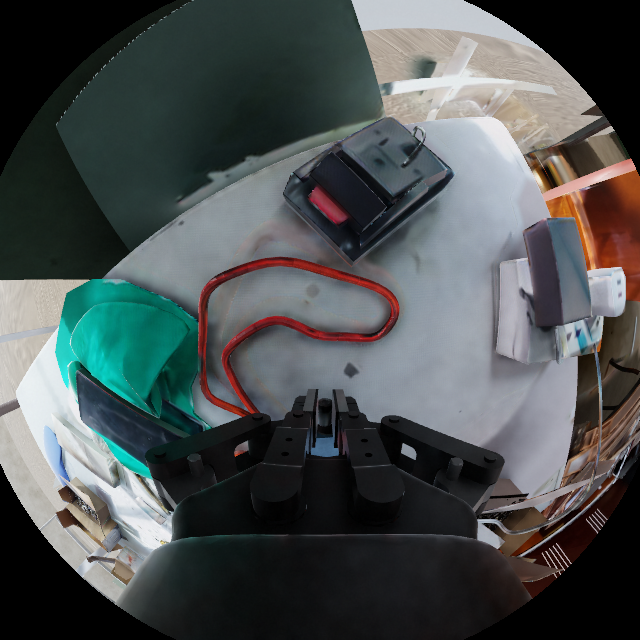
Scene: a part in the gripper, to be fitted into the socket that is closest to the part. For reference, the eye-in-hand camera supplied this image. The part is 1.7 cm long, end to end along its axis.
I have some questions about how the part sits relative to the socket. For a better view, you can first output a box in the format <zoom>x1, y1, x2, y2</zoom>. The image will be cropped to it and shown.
<zoom>270, 370, 370, 470</zoom>
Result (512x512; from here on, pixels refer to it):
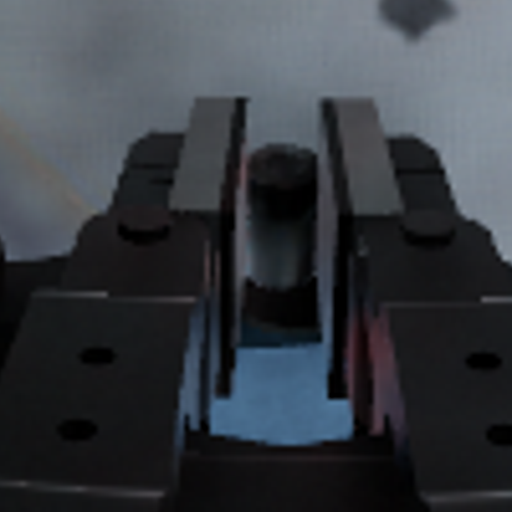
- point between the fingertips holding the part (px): (282, 191)

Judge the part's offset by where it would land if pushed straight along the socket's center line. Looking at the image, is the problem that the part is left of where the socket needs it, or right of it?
It's left of it.
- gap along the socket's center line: 2.6 mm

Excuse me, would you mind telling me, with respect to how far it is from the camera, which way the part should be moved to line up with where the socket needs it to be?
Nearer the camera

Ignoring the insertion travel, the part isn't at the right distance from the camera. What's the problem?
It's too far from the camera.
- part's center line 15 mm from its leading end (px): (282, 179)
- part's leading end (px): (279, 272)
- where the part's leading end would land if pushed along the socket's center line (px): (279, 289)

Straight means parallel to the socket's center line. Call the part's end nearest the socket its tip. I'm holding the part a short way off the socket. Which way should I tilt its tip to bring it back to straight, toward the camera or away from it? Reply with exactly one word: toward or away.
toward
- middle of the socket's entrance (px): (294, 299)
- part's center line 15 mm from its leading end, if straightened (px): (283, 172)
